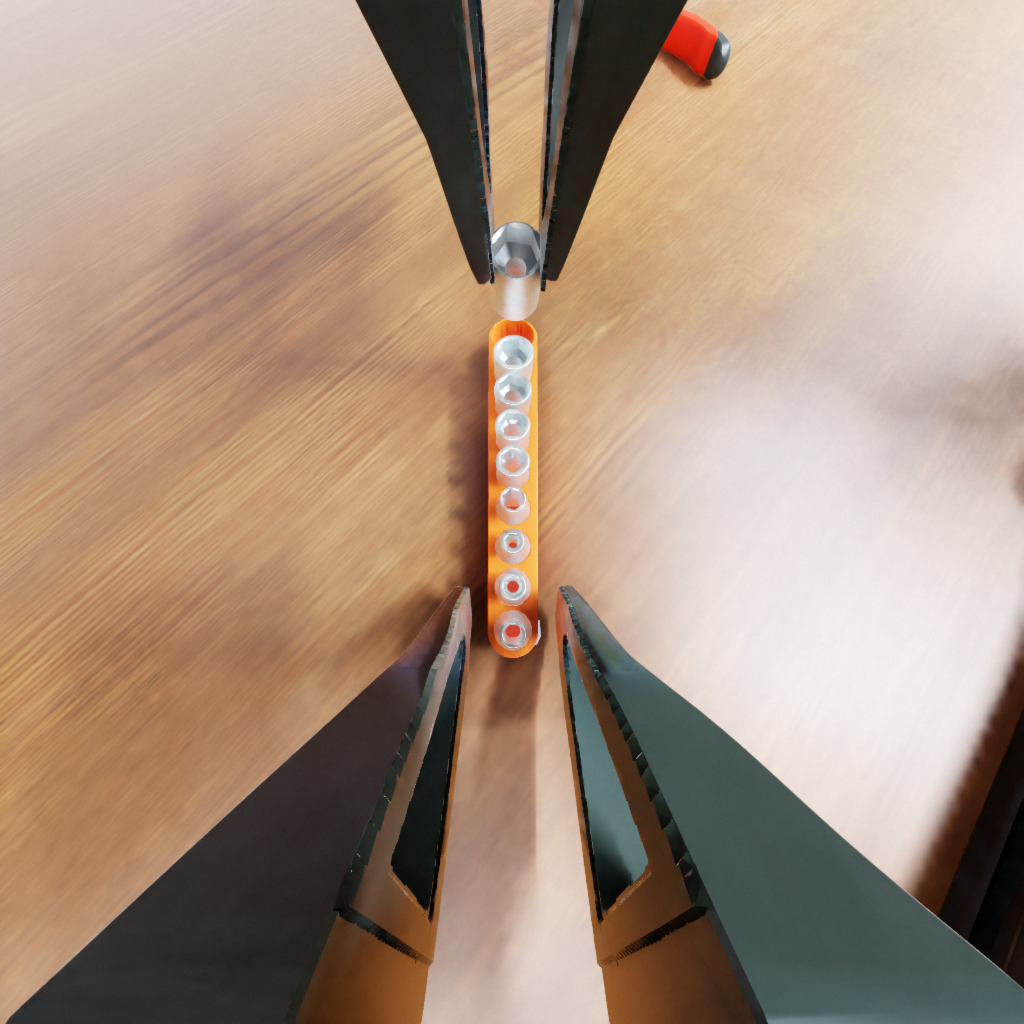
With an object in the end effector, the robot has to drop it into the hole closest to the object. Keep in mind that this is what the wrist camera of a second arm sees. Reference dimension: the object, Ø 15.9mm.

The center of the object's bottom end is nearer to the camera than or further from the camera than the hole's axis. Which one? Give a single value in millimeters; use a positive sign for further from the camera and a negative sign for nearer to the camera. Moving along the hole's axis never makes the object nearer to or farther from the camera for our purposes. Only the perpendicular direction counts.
0
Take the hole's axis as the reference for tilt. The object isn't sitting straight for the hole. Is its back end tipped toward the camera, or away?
Toward
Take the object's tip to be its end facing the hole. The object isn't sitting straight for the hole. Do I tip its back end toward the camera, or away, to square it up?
Away
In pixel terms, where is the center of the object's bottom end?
[514, 297]
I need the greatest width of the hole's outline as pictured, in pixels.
41 px
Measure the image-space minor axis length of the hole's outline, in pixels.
34 px
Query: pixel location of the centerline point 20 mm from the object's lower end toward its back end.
[516, 251]
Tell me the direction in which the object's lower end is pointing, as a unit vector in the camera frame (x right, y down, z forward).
[-0.02, -0.05, 1.00]
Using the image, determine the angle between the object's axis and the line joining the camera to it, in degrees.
31 deg
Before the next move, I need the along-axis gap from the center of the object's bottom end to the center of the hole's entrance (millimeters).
17 mm
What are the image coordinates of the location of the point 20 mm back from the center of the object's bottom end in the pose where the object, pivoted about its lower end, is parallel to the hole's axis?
[515, 231]
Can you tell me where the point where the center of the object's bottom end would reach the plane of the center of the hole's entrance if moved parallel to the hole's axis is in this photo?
[514, 336]
